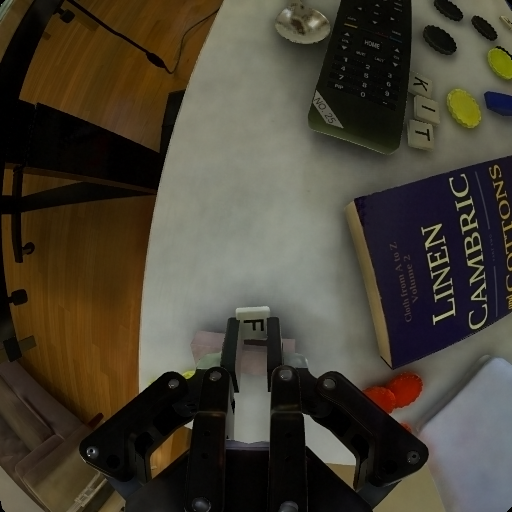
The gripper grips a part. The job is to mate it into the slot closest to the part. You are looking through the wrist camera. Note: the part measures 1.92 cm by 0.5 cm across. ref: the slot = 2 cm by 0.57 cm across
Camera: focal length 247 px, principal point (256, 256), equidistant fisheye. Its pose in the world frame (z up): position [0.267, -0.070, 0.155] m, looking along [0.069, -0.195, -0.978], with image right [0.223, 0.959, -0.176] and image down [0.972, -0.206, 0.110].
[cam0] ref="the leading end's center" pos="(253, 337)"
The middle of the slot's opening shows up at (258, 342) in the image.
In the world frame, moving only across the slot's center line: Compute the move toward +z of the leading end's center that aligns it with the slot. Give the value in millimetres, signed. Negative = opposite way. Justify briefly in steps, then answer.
Move to the right ≈ 2.4 mm, along [0.18, 0.96, -0.19]
Move further from the camera ≈ 5.9 mm, along [-0.30, -0.13, -0.94]
z: 2.4 × -0.19 + 5.9 × -0.94 = -6.0 mm
Answer: -6.0
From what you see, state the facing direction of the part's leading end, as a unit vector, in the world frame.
[0.97, -0.22, -0.13]
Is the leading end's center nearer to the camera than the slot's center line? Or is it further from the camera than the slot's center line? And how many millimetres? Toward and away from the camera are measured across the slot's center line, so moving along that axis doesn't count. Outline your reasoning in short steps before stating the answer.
Leading end at (253, 337), slot at (258, 342)
Gap along the axis ≈ 9.4 mm
Pushed straight in, it lands at (254, 349)
Its miss has a component of 6.3 px nearer to the camera
Scale that way ≈ 1.07 px/mm
Offset = 6.3 / 1.07 = 5.9 mm
Answer: 5.9 mm nearer
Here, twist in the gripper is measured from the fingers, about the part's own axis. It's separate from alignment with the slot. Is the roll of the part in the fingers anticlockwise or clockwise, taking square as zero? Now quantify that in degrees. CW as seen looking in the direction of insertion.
6 deg anticlockwise
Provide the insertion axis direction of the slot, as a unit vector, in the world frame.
[0.93, -0.23, -0.27]
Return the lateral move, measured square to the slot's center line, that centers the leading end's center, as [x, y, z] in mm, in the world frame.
[-1.3, 1.6, -6.0]
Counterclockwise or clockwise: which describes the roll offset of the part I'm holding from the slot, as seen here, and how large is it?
Counterclockwise, 14°.
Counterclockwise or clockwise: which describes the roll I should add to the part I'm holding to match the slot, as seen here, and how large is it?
Clockwise, 14°.
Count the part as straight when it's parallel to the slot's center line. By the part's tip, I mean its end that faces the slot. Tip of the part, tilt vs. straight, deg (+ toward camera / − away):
8°
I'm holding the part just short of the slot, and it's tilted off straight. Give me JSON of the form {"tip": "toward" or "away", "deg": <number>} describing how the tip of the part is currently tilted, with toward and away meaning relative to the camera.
{"tip": "toward", "deg": 8}
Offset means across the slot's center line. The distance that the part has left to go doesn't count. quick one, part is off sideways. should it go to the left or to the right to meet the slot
to the right
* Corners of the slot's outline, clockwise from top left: (243, 338), (274, 340), (273, 346), (241, 344)
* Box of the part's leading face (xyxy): [237, 334, 270, 340]
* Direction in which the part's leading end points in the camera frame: [0.03, 0.97, 0.23]
